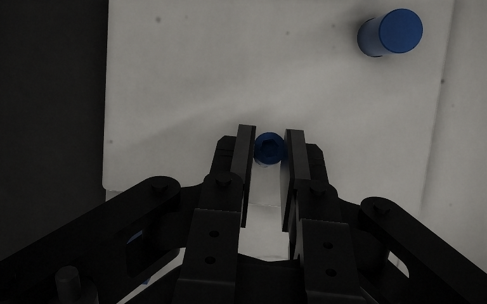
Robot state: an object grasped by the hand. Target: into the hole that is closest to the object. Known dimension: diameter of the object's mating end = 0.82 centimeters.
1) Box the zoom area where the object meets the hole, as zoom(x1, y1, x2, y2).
zoom(210, 110, 310, 210)
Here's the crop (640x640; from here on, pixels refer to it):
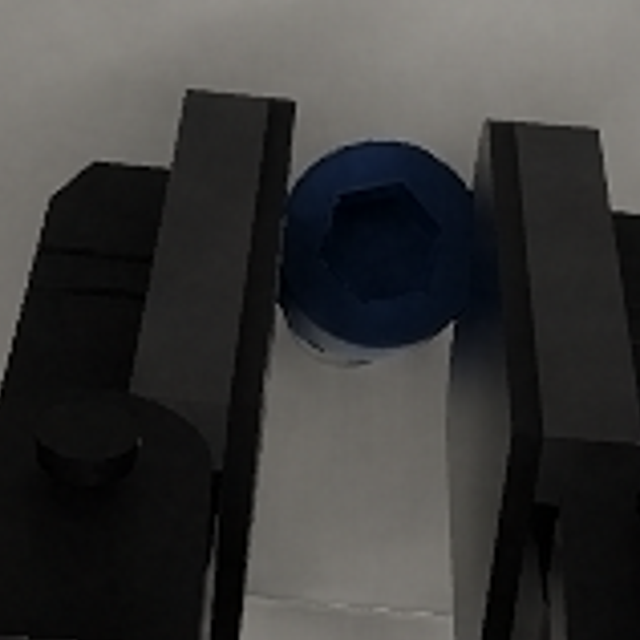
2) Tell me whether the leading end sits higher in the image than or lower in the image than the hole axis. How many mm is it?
Higher, 2.6 mm
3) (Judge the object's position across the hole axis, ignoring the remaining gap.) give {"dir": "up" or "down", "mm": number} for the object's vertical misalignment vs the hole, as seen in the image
{"dir": "up", "mm": 2.6}
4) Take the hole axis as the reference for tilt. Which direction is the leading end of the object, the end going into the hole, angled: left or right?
left
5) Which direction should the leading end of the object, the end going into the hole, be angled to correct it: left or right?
right
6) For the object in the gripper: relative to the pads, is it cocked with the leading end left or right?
Left
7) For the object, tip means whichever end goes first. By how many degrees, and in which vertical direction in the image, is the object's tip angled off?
16° down
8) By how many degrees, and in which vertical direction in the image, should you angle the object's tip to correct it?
16° up
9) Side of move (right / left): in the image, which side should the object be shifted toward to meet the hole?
Right
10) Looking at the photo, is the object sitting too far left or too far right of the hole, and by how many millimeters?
Too far left, 0.7 mm
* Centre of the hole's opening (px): (345, 306)
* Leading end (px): (338, 295)
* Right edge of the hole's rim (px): (407, 306)
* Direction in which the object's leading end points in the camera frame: [-0.05, 0.11, 0.99]
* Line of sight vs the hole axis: 11 degrees
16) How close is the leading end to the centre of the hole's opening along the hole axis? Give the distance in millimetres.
Unclear from nearly end-on: probably 0 to 15 mm. A look from the side would help.
